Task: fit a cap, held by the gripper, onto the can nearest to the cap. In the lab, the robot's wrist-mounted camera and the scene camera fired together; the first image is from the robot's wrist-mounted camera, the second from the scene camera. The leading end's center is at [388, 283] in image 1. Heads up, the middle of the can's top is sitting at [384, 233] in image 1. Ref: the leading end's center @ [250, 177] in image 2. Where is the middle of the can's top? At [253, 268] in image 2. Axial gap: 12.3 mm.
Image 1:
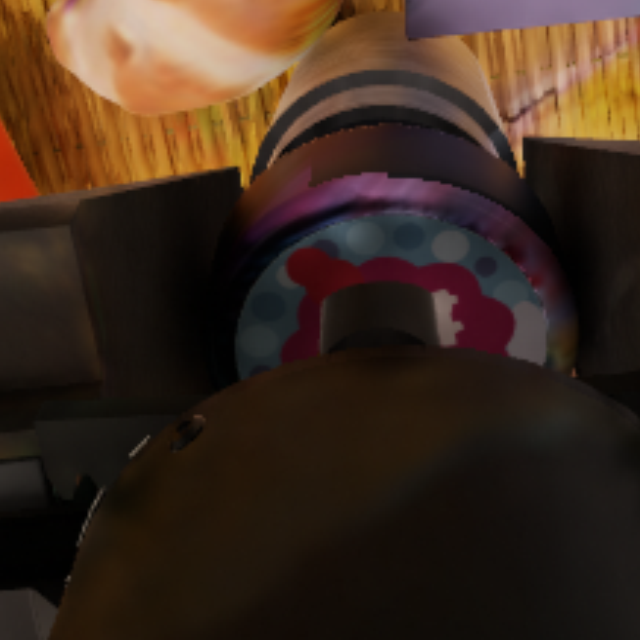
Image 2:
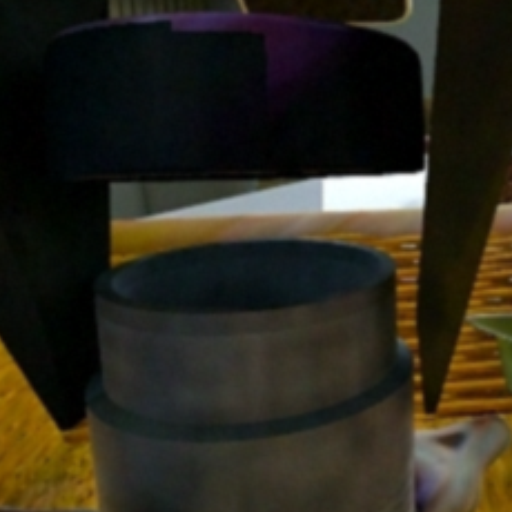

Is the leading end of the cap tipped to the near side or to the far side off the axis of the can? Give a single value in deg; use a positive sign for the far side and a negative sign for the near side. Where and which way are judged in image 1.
-8
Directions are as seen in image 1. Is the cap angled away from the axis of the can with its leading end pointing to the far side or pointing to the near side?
near side
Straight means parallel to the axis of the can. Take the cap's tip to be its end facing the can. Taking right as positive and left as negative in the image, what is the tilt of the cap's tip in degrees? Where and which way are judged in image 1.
-2°
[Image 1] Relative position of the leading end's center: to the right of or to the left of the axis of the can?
right
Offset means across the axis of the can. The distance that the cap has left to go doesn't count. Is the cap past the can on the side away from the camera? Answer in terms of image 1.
Yes
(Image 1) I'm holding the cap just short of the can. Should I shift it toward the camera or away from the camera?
I should shift it toward the camera.
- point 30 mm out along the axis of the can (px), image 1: [381, 315]
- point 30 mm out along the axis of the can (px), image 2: [240, 46]
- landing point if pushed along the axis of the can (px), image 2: [255, 262]
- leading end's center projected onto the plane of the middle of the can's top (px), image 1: [389, 252]
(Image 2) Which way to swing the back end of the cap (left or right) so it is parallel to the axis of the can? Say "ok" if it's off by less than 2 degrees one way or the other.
ok
